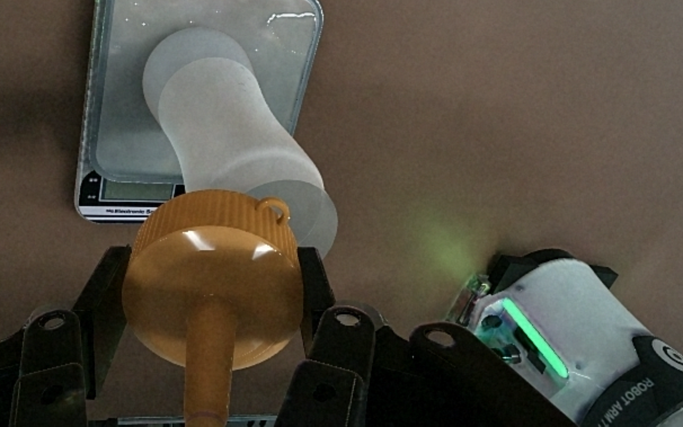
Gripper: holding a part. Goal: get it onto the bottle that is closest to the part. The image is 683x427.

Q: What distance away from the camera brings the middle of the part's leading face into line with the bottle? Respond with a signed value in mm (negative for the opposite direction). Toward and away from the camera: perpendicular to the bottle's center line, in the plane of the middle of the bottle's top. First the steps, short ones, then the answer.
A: Leading end at (215, 259), bottle at (263, 213)
Gap along the axis ≈ 20.7 mm
Pushed straight on, it lands at (203, 218)
Its miss has a component of 18.5 px toward the camera
Scale that way ≈ 2.13 px/mm
Offset = 18.5 / 2.13 = 8.7 mm
=> 8.7
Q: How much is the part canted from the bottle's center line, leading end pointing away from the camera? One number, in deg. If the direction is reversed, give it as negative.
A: 7
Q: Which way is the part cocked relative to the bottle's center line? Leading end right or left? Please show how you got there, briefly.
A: Leading end at (215, 259)
30 mm back along its center line: (210, 341)
If it were straight, that would be at (240, 342)
The difference has a component of 27.0 px left
At about 3.87 px/mm, that's 27.0 / 3.87 = 7.0 mm
Its back end leans asin(7.0 / 30) = 13° that way, so its leading end points right
=> Right
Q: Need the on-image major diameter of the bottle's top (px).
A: 133 px
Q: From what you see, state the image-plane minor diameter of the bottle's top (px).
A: 103 px
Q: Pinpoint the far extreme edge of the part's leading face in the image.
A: (239, 321)
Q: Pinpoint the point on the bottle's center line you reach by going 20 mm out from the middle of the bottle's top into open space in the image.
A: (281, 251)
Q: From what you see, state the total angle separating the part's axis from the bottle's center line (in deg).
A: 15°
